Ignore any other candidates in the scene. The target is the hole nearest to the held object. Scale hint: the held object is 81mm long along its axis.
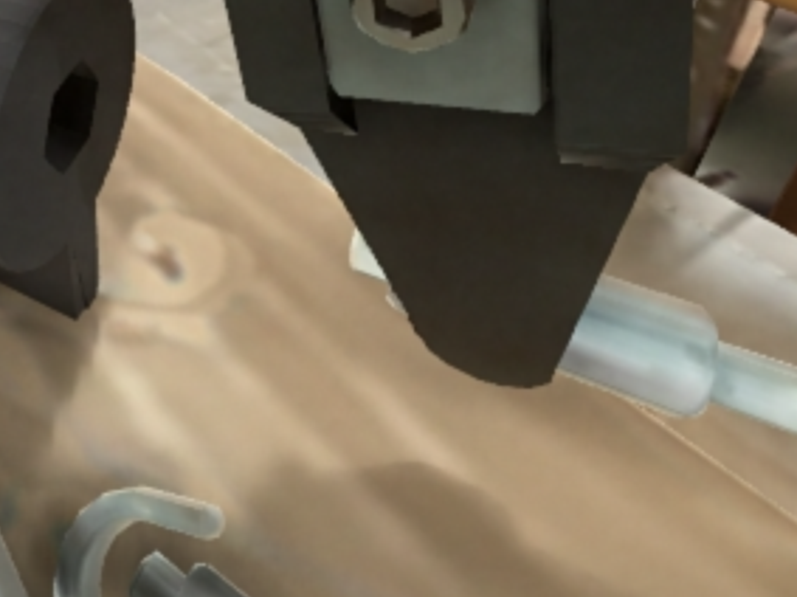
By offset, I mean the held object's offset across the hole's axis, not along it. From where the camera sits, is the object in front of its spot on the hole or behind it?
behind

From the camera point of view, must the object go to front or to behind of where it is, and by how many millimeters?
To front, 8.9 mm

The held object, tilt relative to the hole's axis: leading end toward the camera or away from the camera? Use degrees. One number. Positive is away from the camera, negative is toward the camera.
1.3

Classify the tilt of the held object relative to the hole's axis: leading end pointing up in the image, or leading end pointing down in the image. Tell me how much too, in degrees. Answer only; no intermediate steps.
0.2 degrees down
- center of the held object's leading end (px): (352, 243)
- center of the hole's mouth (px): (72, 117)
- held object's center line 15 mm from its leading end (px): (558, 315)
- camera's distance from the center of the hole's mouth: 7.8 cm
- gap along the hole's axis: 25.4 mm
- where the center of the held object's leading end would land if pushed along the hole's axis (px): (95, 152)
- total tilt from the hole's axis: 1.3 degrees
